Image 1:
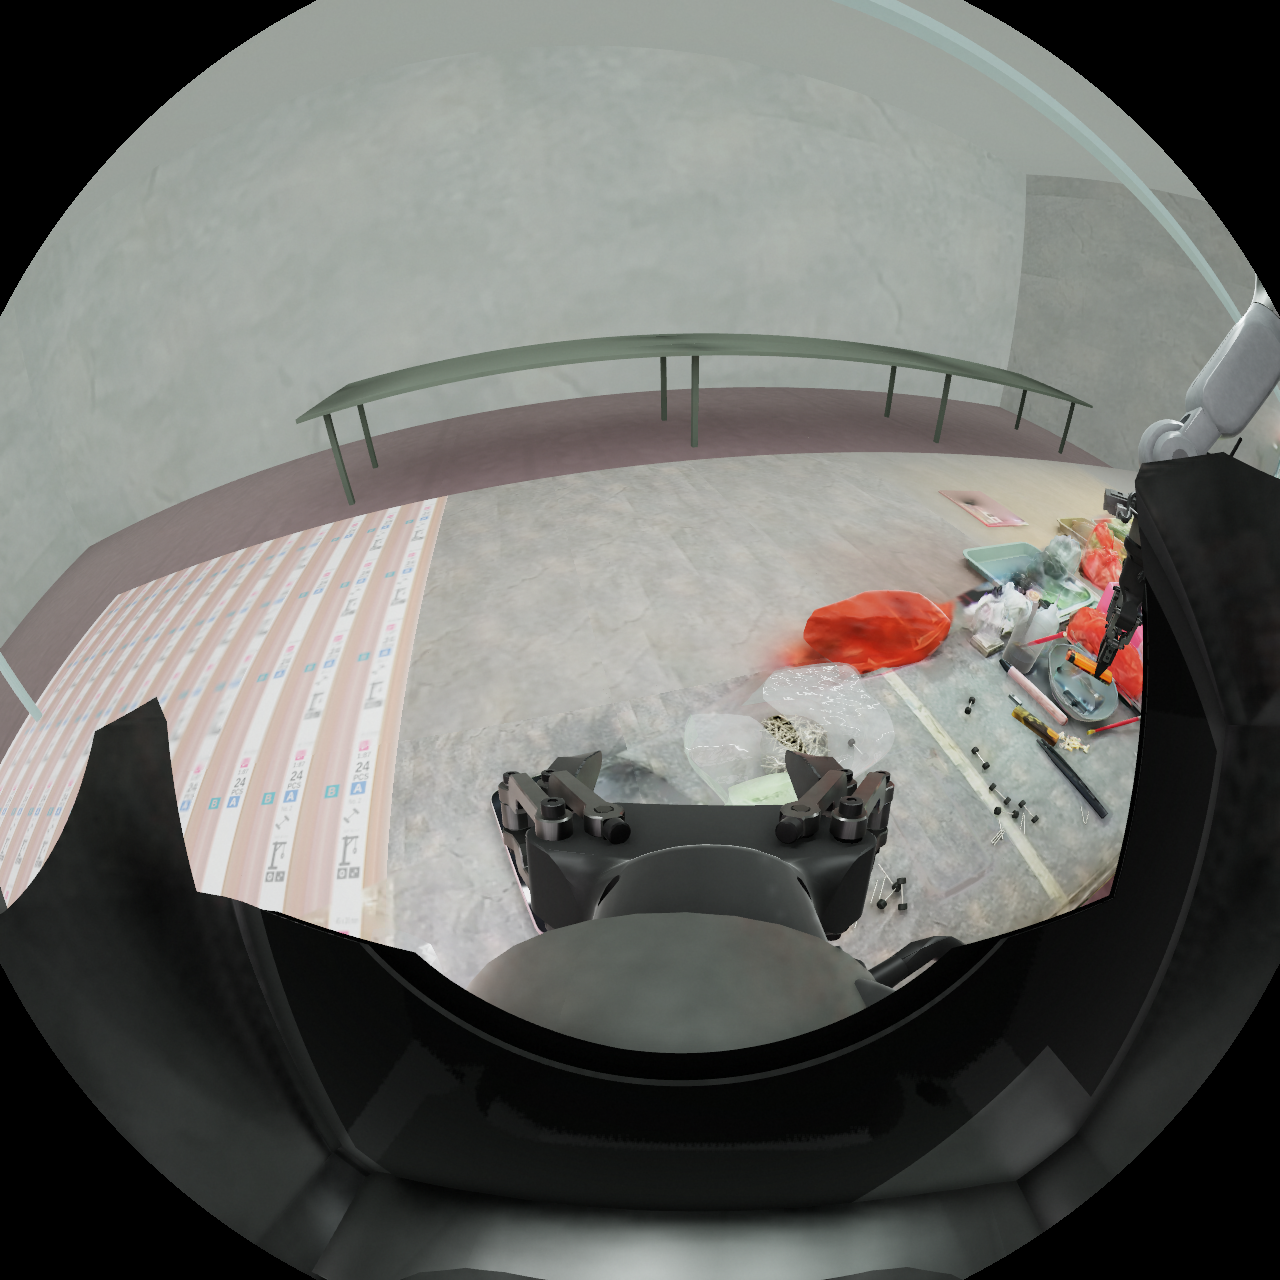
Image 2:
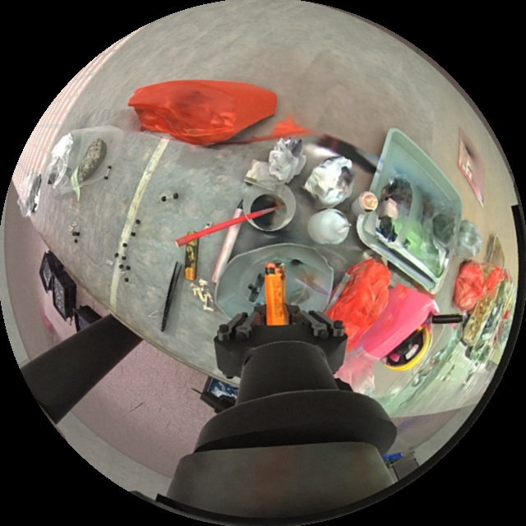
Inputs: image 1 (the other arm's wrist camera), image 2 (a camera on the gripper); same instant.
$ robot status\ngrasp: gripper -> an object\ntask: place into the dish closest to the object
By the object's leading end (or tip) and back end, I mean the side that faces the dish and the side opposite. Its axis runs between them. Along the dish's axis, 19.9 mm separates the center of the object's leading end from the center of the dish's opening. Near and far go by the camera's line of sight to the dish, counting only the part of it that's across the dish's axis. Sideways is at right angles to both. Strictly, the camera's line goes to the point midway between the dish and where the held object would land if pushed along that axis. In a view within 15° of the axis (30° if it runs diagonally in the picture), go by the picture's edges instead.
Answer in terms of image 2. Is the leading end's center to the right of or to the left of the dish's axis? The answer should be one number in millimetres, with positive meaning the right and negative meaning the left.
-0.2

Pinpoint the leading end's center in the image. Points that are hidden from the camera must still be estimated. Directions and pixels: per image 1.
(1087, 668)

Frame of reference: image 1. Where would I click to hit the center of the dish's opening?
(1082, 679)

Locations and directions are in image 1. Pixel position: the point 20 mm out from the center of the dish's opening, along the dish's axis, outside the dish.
(1088, 669)

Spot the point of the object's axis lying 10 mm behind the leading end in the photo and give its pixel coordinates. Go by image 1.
(1091, 663)

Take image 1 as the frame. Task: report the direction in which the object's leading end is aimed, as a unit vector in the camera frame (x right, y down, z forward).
[0.04, 0.77, 0.64]

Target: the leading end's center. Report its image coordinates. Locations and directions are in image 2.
(275, 294)

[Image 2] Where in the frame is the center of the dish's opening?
(274, 290)

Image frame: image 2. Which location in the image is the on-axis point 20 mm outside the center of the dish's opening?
(275, 295)

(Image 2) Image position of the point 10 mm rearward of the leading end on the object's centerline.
(275, 297)

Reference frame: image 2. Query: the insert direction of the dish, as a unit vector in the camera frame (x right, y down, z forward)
[0.02, -0.15, 0.99]

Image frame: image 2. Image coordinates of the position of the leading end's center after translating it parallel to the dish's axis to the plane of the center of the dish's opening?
(274, 289)

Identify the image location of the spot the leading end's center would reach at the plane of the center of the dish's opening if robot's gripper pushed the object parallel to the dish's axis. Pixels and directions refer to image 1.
(1081, 679)

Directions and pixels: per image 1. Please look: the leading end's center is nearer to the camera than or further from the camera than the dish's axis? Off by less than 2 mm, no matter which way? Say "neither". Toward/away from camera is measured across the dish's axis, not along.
neither
